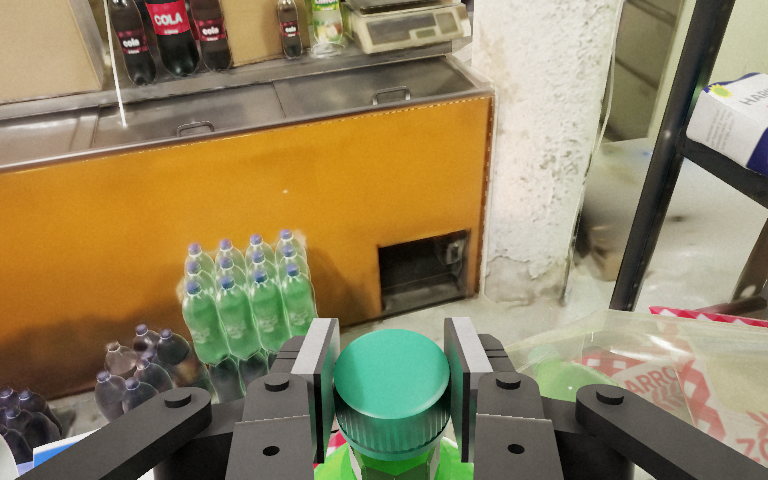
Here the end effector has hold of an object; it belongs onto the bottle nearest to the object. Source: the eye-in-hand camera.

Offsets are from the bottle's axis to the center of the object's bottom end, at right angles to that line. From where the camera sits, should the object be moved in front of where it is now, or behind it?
in front
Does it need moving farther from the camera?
No.
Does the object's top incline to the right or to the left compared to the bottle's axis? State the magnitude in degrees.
0°
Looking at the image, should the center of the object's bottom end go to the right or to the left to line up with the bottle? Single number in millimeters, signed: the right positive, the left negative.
-0.4
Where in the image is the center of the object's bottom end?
(393, 408)
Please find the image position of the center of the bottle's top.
(393, 436)
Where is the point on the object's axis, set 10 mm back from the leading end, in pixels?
(392, 384)
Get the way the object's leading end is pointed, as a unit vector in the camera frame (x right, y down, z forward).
[0.05, 0.81, 0.58]
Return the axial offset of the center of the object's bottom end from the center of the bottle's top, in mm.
10.6
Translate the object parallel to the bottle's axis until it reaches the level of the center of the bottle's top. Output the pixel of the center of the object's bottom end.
(395, 432)
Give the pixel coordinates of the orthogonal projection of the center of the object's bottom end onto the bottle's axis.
(392, 413)
